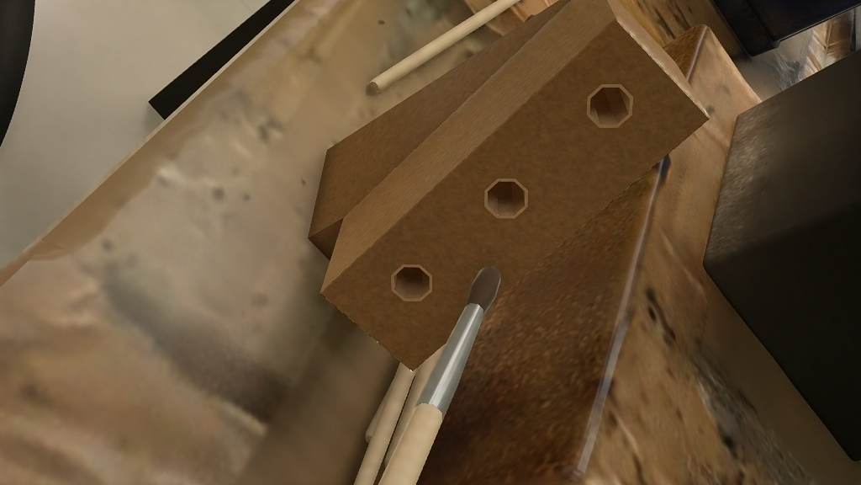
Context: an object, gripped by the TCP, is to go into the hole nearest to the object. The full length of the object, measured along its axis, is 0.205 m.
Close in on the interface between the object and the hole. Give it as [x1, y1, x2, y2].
[400, 160, 610, 370]
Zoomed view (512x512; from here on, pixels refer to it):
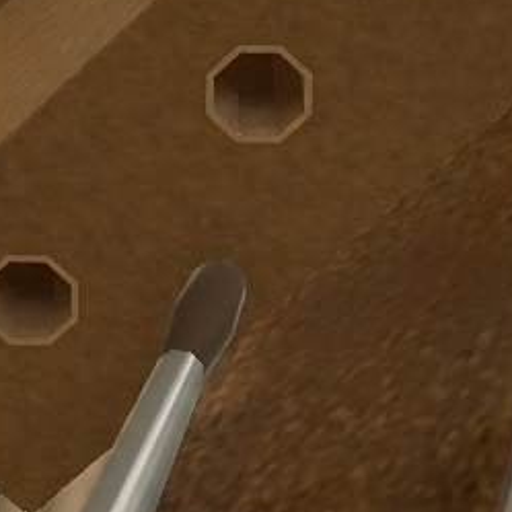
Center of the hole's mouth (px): (259, 94)
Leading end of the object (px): (229, 260)
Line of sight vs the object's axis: 37°
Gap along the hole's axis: 36 mm
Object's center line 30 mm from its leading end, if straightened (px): (231, 416)
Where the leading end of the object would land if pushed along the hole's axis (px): (227, 112)
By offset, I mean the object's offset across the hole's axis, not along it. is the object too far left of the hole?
yes
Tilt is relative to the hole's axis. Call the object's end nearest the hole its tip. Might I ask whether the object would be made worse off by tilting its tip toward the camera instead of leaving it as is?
Yes
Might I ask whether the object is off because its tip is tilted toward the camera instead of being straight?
Yes
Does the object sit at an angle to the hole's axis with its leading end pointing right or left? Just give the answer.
Right
